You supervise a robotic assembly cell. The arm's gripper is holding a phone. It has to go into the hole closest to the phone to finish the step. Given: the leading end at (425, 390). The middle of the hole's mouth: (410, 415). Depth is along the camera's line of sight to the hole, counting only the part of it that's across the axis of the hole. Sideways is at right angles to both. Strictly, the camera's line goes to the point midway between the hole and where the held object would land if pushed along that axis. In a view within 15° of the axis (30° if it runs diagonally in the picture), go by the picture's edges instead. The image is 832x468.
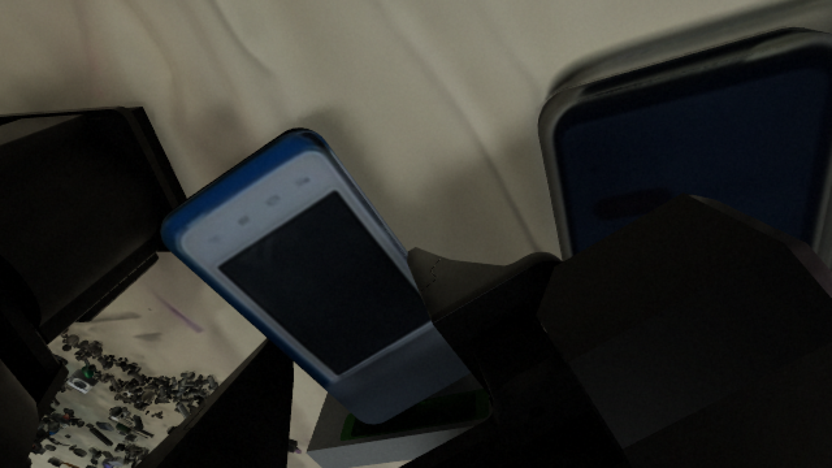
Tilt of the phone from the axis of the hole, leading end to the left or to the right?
right

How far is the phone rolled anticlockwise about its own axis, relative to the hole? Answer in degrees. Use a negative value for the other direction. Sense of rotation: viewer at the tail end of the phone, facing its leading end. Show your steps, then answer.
Across its leading end, its midline runs from (377, 417) to (475, 361)
Matched to the hole, that would run from (378, 402) to (478, 377)
So it's rolled about 18° anticlockwise
Final answer: 18

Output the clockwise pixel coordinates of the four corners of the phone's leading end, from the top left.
(376, 408), (471, 353), (478, 370), (378, 427)

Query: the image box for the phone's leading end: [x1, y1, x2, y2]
[376, 353, 478, 427]

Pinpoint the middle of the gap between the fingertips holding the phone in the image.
(350, 296)

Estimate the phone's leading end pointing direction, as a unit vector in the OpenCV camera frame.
[0.51, 0.73, 0.45]

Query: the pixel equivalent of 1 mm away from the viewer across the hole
1.7

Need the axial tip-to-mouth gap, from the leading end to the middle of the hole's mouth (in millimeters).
4.7

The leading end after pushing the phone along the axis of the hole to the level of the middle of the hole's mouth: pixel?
(430, 396)
